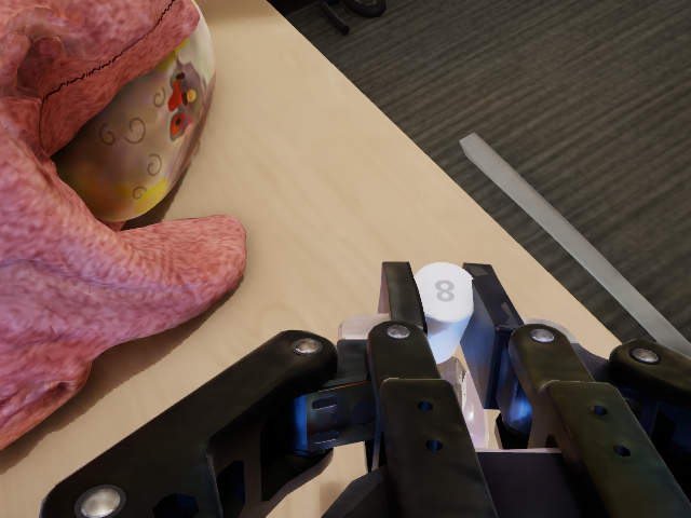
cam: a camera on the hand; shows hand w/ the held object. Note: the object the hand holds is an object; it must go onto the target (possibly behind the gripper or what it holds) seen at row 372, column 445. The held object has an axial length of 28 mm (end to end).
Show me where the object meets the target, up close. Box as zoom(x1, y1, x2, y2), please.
zoom(310, 240, 510, 440)
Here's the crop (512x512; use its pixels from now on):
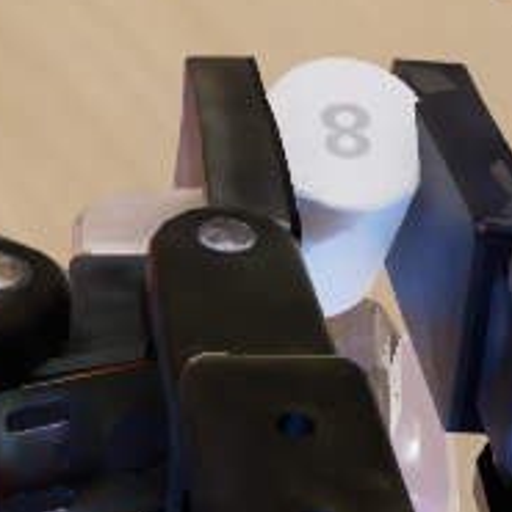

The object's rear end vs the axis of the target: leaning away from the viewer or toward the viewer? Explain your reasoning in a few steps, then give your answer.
Bottom at (302, 244)
20 mm back along its center line: (332, 165)
If it were straight, that would be at (290, 152)
The difference has a component of 14.4 px toward the viewer
At about 8.47 px/mm, that's 14.4 / 8.47 = 1.7 mm
Its rear end leans asin(1.7 / 20) = 5° that way, so its bottom points away from the viewer
Answer: toward

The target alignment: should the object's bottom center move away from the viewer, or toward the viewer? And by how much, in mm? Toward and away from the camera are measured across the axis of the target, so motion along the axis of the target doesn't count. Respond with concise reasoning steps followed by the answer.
Bottom at (302, 244), target at (346, 339)
Gap along the axis ≈ 31.9 mm
Pushed straight on, it lands at (316, 361)
Its miss has a component of 19.9 px toward the viewer
Scale that way ≈ 7.24 px/mm
Offset = 19.9 / 7.24 = 2.7 mm
Answer: away, 2.7 mm

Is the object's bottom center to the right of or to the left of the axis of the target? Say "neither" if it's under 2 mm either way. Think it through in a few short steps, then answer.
Bottom at (302, 244), target at (346, 339)
Gap along the axis ≈ 31.9 mm
Pushed straight on, it lands at (316, 361)
Its miss has a component of 32.6 px to the left
Scale that way ≈ 7.89 px/mm
Offset = 32.6 / 7.89 = 4.1 mm
Answer: left

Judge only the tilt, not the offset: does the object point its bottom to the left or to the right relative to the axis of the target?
left

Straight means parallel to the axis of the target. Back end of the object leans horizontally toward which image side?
Right
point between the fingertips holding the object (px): (315, 137)
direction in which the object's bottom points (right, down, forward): [-0.04, 0.51, 0.86]
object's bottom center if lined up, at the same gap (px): (336, 219)
